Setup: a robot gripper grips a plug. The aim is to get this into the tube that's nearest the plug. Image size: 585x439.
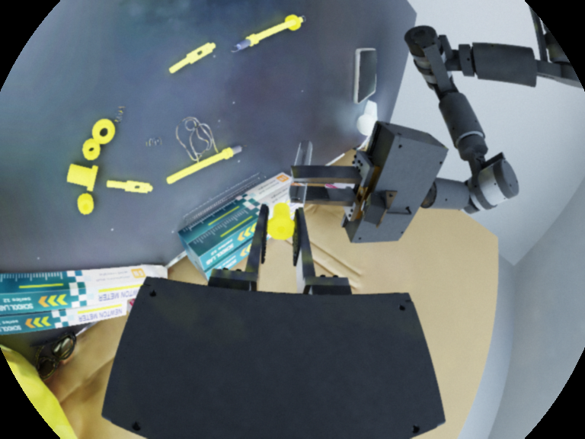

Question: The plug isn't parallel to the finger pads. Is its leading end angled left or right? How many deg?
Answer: 0°

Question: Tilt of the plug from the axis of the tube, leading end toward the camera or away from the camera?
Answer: Away
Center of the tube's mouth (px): (294, 205)
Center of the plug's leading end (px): (281, 209)
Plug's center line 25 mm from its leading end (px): (281, 227)
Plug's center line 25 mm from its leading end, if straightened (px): (276, 228)
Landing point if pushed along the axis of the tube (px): (283, 203)
